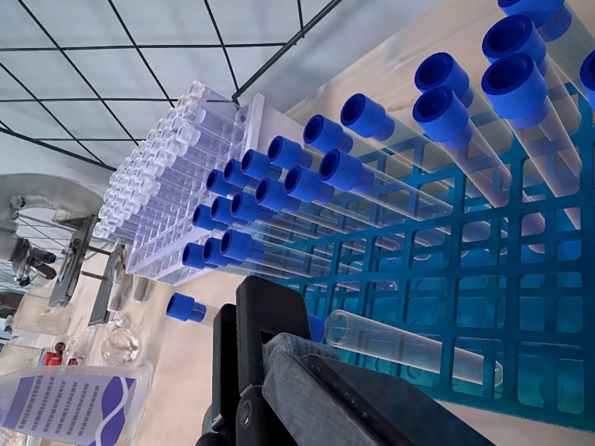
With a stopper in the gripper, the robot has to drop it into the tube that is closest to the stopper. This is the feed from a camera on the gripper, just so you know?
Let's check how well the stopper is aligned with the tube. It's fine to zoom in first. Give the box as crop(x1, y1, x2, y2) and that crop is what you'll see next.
crop(270, 270, 370, 370)
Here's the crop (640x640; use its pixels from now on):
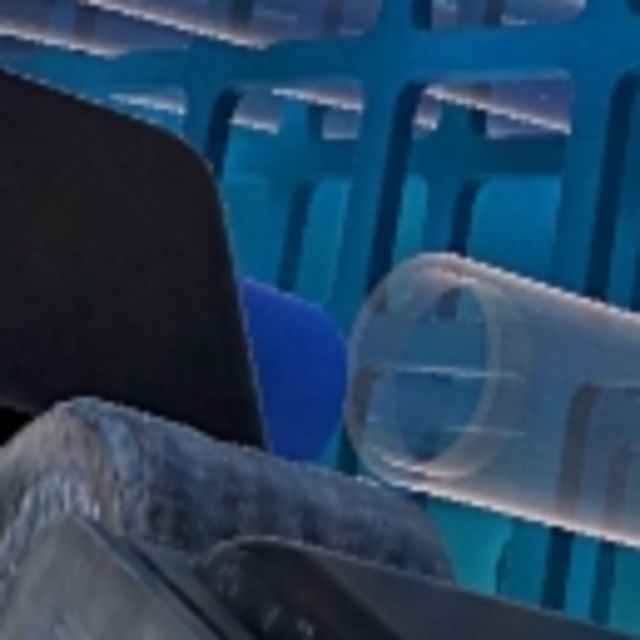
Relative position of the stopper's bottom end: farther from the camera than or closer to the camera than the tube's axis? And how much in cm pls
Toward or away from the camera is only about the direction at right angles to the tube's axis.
0.6 cm farther
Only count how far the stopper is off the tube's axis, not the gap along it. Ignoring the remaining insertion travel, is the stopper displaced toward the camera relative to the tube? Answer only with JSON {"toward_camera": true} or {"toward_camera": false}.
{"toward_camera": false}
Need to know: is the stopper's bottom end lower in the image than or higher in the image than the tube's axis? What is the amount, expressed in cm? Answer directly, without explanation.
0.3 cm lower
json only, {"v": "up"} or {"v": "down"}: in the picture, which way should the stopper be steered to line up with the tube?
{"v": "up"}
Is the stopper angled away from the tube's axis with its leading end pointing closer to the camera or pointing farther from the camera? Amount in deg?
10° closer
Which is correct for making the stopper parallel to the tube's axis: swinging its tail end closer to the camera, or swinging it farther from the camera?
closer
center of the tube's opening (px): (420, 367)
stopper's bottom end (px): (300, 403)
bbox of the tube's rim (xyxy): [353, 272, 489, 465]
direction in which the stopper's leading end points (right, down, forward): [0.84, 0.40, 0.37]
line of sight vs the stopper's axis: 61°
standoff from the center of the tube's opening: 0.2 cm
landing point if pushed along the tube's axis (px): (324, 409)
